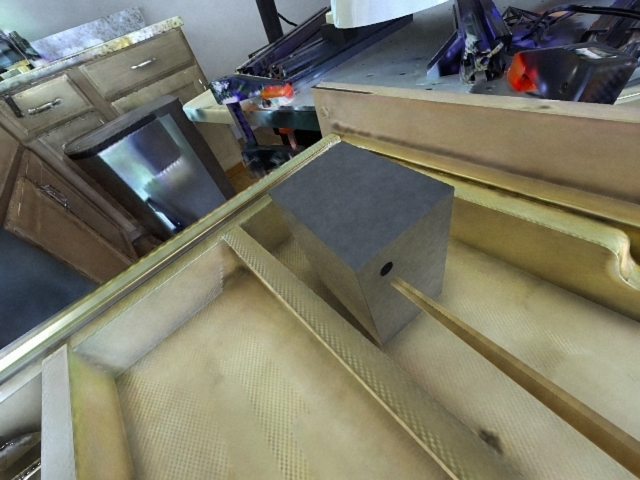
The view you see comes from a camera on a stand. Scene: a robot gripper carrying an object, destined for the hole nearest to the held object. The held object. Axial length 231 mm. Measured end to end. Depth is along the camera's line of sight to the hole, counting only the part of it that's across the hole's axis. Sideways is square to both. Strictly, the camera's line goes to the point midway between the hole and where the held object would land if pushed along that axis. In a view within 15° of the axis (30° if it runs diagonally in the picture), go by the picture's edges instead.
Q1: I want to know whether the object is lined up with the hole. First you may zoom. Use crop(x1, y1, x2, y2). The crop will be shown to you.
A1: crop(330, 220, 480, 370)
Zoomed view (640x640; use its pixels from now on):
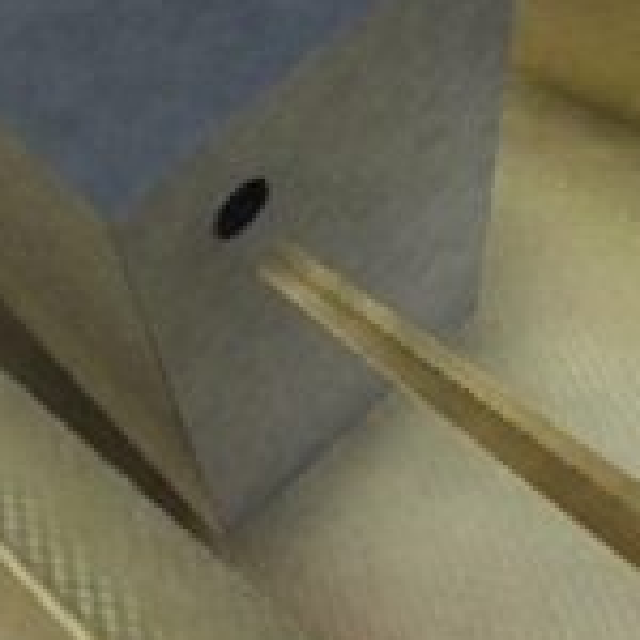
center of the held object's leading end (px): [270, 256]
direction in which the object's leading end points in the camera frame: [-0.61, -0.48, 0.62]
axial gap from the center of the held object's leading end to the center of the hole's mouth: 4.3 mm
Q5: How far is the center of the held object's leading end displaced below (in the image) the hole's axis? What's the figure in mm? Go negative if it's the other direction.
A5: 1.3
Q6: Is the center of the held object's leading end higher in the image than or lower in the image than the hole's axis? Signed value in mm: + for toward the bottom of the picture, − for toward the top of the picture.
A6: 1.3
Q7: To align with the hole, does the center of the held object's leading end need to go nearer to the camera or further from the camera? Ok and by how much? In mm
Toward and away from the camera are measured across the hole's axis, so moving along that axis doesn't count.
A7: 0.9 mm further
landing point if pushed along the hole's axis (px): [225, 219]
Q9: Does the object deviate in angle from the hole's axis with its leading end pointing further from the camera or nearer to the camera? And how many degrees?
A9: 2 degrees nearer
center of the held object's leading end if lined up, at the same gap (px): [286, 244]
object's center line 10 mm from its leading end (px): [395, 347]
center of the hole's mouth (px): [241, 208]
